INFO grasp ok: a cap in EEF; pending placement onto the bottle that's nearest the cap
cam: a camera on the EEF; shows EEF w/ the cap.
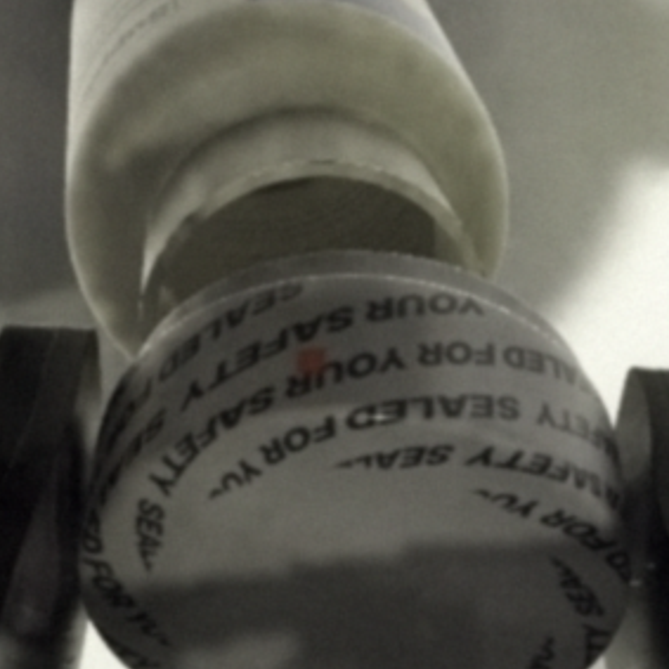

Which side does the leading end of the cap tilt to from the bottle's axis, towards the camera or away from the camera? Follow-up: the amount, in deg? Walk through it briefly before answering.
Leading end at (360, 428)
10 mm back along its center line: (357, 525)
If it were straight, that would be at (380, 501)
The difference has a component of 20.8 px away from the camera
At about 10.68 px/mm, that's 20.8 / 10.68 = 1.9 mm
Its back end leans asin(1.9 / 10) = 11° that way, so its leading end points towards the camera
So: 11° towards
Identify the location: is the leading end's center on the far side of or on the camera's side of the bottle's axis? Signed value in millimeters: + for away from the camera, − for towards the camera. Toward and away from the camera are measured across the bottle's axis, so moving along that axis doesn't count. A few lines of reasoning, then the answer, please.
Leading end at (360, 428), bottle at (317, 327)
Gap along the axis ≈ 23.7 mm
Pushed straight on, it lands at (323, 288)
Its miss has a component of 37.0 px towards the camera
Scale that way ≈ 9.48 px/mm
Offset = 37.0 / 9.48 = 3.9 mm
So: -3.9
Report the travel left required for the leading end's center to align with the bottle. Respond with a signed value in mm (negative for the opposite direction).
1.4
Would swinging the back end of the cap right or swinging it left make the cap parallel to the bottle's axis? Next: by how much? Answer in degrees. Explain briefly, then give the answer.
Leading end at (360, 428)
10 mm back along its center line: (357, 525)
If it were straight, that would be at (380, 501)
The difference has a component of 28.1 px left
At about 13.43 px/mm, that's 28.1 / 13.43 = 2.1 mm
Its back end leans asin(2.1 / 10) = 12° that way, so its leading end points right
So: 12° right
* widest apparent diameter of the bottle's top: 353 px
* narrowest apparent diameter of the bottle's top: 306 px
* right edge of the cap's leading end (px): (595, 405)
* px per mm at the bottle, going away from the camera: 9.3
